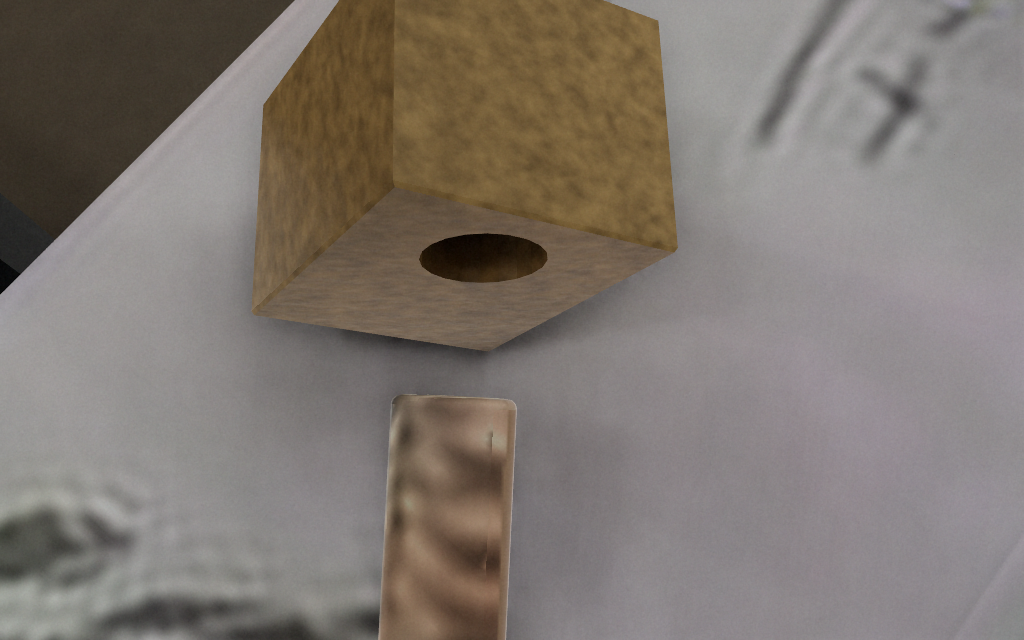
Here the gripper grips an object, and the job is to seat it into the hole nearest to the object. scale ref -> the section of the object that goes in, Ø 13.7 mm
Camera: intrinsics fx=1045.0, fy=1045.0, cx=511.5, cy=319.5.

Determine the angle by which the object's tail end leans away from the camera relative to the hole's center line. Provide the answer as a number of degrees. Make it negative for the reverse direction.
16

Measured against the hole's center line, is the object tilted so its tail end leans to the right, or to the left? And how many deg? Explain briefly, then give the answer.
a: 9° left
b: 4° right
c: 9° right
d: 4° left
Leading end at [454, 396]
20 mm back along its center line: [445, 581]
If it were straight, that would be at [456, 584]
The difference has a component of 12.5 px to the left
At about 9.45 px/mm, that's 12.5 / 9.45 = 1.3 mm
Its tail end leans asin(1.3 / 20) = 4° that way, so its leading end points to the right
Answer: d

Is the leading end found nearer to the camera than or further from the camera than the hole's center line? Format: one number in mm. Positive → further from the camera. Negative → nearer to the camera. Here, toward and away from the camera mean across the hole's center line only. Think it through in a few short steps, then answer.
Leading end at [454, 396], hole at [483, 259]
Gap along the axis ≈ 17.5 mm
Pushed straight in, it lands at [453, 249]
Its miss has a component of 9.9 px nearer to the camera
Scale that way ≈ 3.32 px/mm
Offset = 9.9 / 3.32 = 3.0 mm
Answer: -3.0
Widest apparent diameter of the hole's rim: 127 px
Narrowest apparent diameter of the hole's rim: 49 px
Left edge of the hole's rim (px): [418, 260]
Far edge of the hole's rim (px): [483, 282]
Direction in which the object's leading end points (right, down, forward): [0.05, -1.00, 0.06]
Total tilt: 16°
